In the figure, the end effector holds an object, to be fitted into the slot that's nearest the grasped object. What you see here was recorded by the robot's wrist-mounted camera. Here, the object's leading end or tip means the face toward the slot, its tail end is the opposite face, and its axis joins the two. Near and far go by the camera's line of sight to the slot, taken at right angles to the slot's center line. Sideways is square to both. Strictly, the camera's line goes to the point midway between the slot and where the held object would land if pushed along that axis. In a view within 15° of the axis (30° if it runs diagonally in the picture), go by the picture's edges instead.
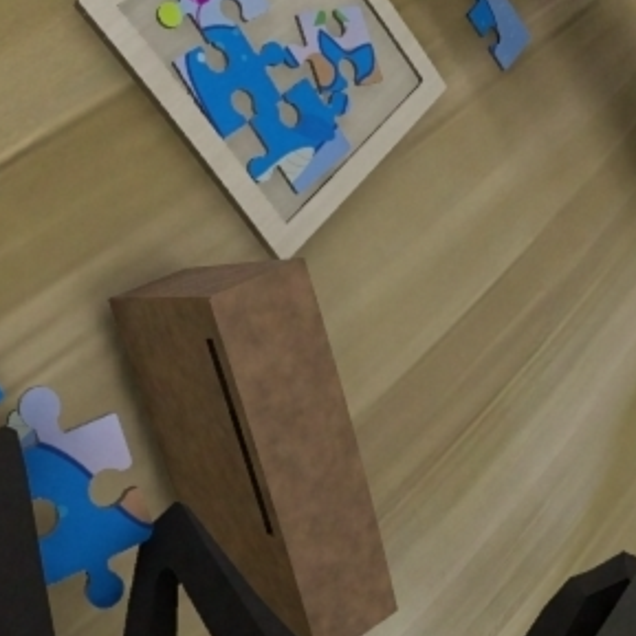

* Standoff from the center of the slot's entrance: 30.9 mm
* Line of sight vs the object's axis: 73 degrees
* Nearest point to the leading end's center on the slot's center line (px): (131, 496)
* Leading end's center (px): (134, 474)
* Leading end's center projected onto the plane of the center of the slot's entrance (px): (250, 418)
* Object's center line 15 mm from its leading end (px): (73, 502)
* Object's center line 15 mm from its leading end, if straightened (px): (73, 503)
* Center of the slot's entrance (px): (241, 441)
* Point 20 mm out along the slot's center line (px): (171, 476)
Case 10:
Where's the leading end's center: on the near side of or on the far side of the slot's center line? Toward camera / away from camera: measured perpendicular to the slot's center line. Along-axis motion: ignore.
Near side
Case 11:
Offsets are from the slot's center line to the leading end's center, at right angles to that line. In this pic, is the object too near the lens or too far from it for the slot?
Too near
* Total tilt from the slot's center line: 1 degree
